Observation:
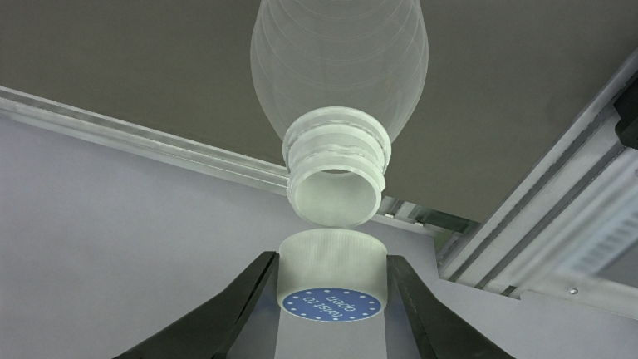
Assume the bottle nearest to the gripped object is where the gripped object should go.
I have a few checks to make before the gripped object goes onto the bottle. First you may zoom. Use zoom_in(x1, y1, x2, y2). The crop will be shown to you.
zoom_in(180, 119, 420, 359)
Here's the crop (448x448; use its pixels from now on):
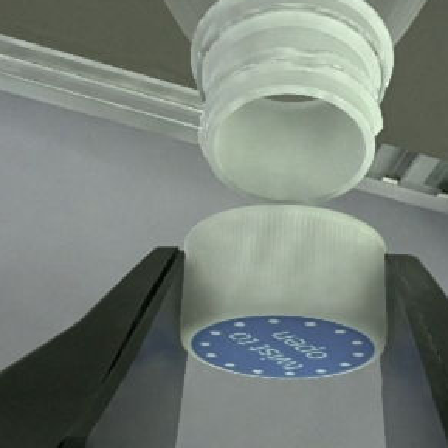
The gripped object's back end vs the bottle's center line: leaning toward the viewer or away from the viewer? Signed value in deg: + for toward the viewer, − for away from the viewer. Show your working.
If it were straight, the gripped object would be seen about 51° from end-on
It's seen about 65° from end-on
Its back end leans 65 - 51 = 14° away from the viewer, so its leading end points toward the viewer
=> -14
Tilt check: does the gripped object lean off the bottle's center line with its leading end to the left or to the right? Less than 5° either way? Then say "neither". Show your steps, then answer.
Leading end at (284, 249)
10 mm back along its center line: (283, 312)
If it were straight, that would be at (283, 304)
The difference has a component of 0.4 px to the right
At about 6.91 px/mm, that's 0.4 / 6.91 = 0.1 mm
Its back end leans asin(0.1 / 10) = 1° that way, so its leading end points to the left
=> neither
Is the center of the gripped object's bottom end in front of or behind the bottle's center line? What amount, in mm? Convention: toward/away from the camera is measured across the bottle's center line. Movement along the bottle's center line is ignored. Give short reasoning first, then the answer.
Leading end at (284, 249), bottle at (289, 150)
Gap along the axis ≈ 6.2 mm
Pushed straight on, it lands at (285, 218)
Its miss has a component of 67.3 px away from the viewer
Scale that way ≈ 4.48 px/mm
Offset = 67.3 / 4.48 = 15.0 mm
=> 15.0 mm behind
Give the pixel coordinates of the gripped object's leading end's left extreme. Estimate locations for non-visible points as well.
(184, 246)
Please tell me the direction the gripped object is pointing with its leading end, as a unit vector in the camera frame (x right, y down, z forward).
[0.04, -0.84, 0.54]
